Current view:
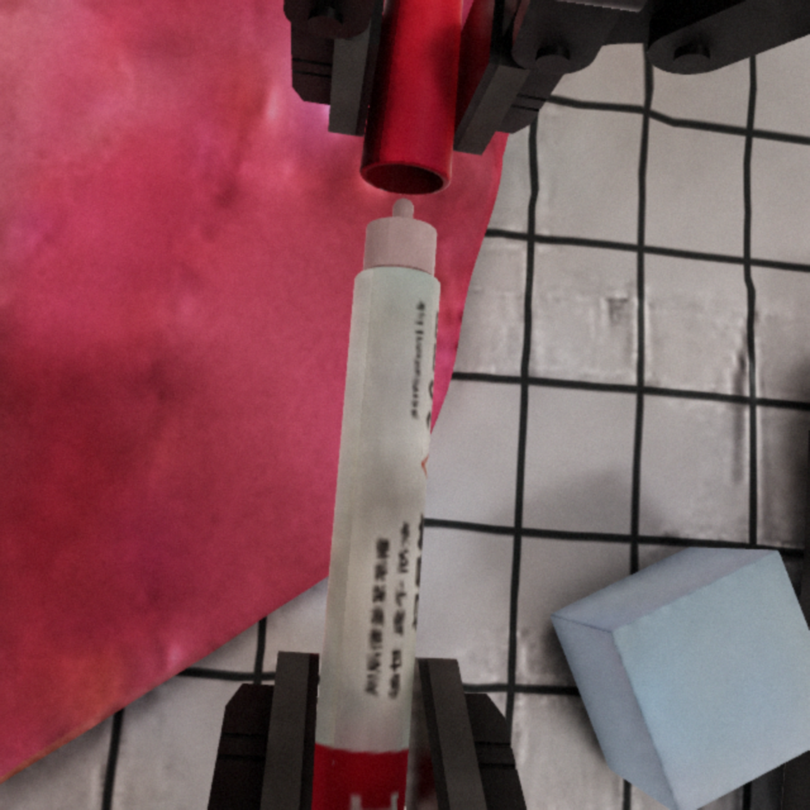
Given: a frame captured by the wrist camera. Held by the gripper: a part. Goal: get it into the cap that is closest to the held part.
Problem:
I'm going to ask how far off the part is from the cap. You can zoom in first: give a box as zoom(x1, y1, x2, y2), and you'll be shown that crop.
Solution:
zoom(240, 90, 580, 430)
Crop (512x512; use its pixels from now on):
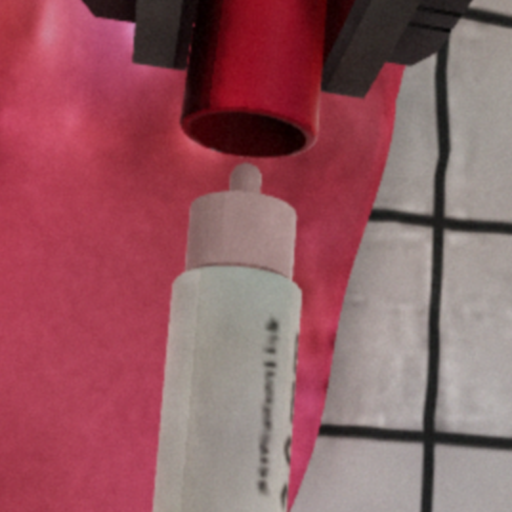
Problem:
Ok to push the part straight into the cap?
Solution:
No. Tilt the part's tail end 3.7° farther from the camera, pivoting on its leading end. Then push it straight in.
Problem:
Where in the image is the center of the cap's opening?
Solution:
(247, 135)
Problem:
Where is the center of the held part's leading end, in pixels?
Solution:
(247, 163)
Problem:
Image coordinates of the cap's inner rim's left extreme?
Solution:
(189, 128)
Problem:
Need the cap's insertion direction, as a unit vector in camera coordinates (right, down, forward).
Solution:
[0.10, -0.99, 0.12]
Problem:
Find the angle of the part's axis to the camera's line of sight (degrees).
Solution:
66.5
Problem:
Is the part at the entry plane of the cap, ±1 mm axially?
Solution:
No
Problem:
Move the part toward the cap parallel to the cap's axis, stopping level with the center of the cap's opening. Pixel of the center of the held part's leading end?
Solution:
(250, 135)
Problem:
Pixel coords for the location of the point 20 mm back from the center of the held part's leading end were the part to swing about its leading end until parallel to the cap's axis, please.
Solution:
(229, 327)
